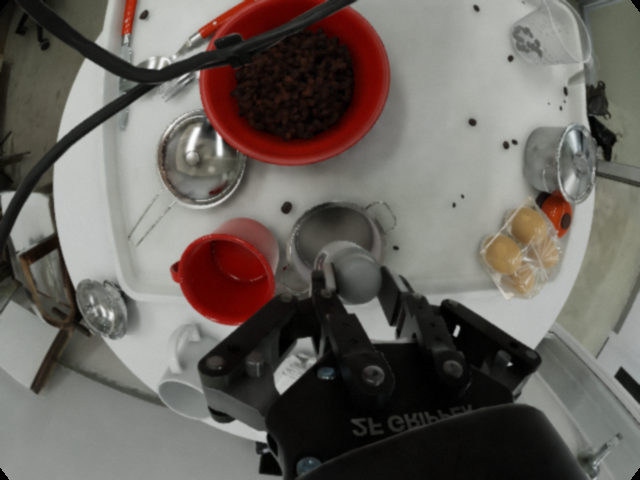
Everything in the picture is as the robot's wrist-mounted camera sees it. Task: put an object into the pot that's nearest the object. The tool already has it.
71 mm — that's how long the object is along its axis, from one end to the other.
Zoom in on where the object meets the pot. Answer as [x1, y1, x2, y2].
[180, 160, 400, 380]
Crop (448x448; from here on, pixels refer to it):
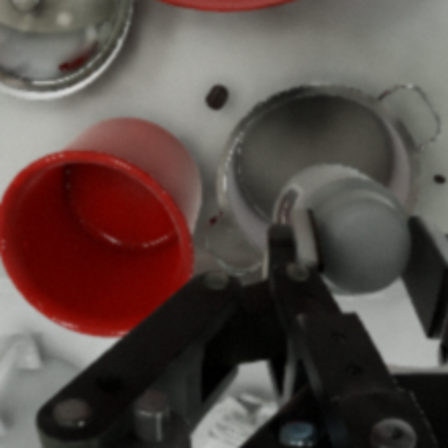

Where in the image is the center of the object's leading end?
(329, 220)

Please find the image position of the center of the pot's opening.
(319, 186)

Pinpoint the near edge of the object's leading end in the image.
(313, 165)

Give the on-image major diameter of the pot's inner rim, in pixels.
188 px

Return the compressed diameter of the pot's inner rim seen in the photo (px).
174 px

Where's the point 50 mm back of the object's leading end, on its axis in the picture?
(353, 238)

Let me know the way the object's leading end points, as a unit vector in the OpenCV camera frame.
[-0.07, -0.02, 1.00]

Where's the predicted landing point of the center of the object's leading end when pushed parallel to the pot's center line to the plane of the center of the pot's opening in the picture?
(320, 186)

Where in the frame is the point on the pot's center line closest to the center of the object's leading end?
(328, 220)

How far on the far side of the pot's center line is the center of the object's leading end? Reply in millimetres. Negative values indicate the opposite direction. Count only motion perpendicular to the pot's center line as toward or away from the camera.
-0.1

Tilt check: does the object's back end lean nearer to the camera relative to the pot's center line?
yes

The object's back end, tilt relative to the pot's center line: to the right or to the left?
right

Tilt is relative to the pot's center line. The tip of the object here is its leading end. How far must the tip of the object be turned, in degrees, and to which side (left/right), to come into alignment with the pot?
7 degrees, right
